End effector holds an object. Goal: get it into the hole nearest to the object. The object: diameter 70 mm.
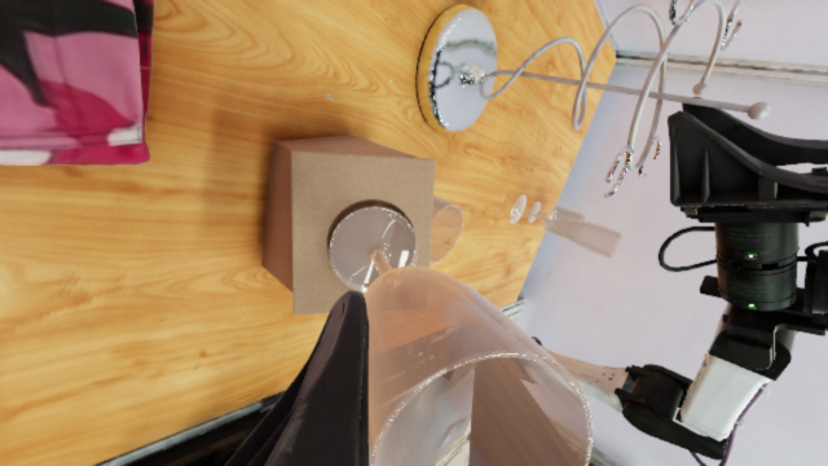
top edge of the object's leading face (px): (373, 206)
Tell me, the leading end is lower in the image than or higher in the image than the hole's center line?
lower
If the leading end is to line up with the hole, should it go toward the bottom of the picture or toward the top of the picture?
up
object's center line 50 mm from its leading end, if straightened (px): (383, 268)
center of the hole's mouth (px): (372, 244)
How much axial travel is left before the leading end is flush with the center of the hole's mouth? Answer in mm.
Unclear when looking along the axis: about 0 to 16 mm. A side view would settle it.
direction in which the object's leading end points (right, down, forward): [-0.22, -0.17, 0.96]
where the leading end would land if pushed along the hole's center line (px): (374, 249)
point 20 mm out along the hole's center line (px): (375, 249)
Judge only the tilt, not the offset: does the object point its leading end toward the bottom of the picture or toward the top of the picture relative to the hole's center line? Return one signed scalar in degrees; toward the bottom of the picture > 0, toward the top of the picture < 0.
0.8
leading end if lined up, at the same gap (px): (373, 245)
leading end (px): (374, 250)
